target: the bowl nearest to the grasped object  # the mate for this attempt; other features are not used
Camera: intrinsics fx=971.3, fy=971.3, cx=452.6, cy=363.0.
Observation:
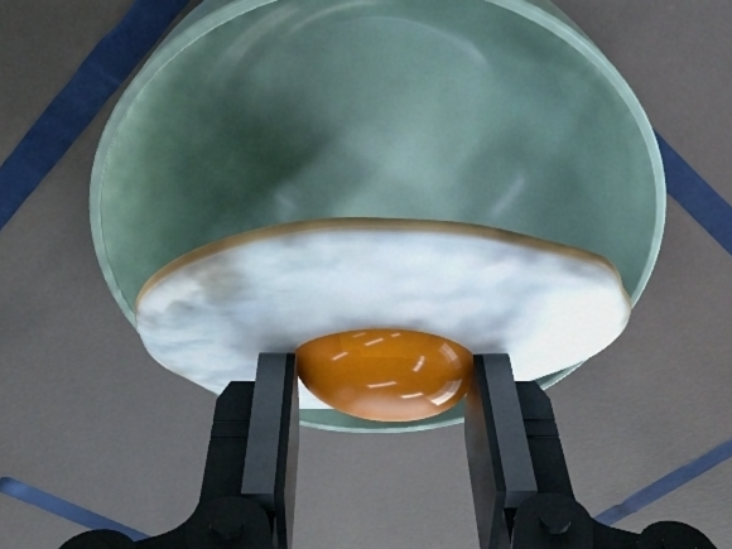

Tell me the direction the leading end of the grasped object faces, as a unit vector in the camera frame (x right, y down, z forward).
[-0.04, -0.95, 0.31]

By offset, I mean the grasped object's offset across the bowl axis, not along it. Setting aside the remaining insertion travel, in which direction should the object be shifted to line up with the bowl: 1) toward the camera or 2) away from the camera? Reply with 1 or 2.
2

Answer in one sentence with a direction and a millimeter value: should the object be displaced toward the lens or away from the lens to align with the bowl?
It should be displaced 0.9 mm away from the lens.

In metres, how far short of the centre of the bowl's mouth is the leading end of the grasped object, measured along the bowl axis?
0.0229 m

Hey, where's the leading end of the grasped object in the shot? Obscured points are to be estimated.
(387, 320)

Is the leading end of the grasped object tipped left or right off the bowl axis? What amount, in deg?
Right, 1°

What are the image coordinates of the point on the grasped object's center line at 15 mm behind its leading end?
(389, 394)

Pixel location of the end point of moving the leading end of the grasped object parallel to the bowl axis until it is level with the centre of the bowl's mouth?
(384, 246)

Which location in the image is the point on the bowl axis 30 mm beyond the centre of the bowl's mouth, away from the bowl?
(389, 349)

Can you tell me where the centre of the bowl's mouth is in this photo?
(385, 250)

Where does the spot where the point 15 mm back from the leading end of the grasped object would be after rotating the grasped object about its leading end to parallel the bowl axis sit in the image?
(390, 376)

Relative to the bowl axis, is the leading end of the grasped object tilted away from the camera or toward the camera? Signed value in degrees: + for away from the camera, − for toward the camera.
-27
